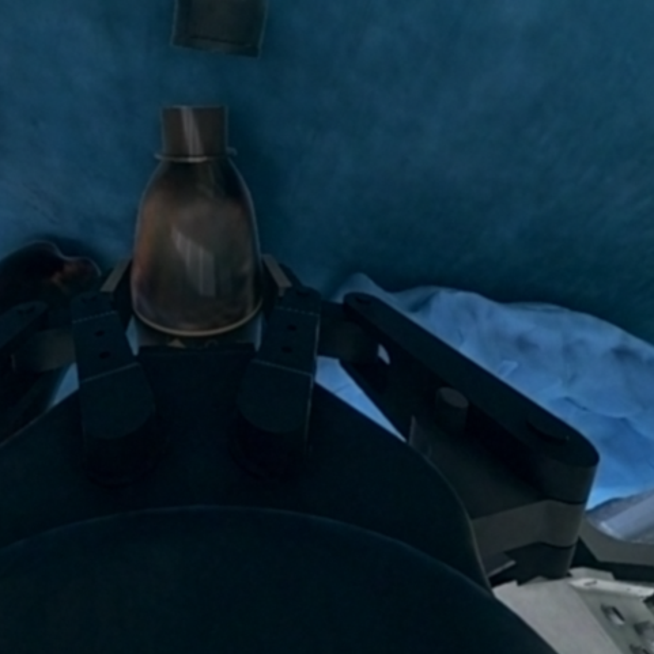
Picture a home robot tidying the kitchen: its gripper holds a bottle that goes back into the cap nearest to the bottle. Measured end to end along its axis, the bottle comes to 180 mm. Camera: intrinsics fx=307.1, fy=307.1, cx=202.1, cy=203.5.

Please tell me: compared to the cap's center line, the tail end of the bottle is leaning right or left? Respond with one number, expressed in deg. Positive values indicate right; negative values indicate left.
9
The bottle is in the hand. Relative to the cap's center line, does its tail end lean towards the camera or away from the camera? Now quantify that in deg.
Towards, 8 degrees
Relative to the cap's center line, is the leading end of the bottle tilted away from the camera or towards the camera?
Away
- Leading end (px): [193, 106]
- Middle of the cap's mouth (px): [215, 51]
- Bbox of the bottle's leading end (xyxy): [160, 105, 227, 107]
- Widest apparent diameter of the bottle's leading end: 67 px
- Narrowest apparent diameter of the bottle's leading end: 0 px
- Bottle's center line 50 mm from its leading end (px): [196, 228]
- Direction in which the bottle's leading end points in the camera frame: [-0.02, -0.95, -0.31]
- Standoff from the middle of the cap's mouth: 19 mm
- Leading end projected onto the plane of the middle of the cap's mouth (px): [200, 49]
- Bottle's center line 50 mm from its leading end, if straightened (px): [180, 220]
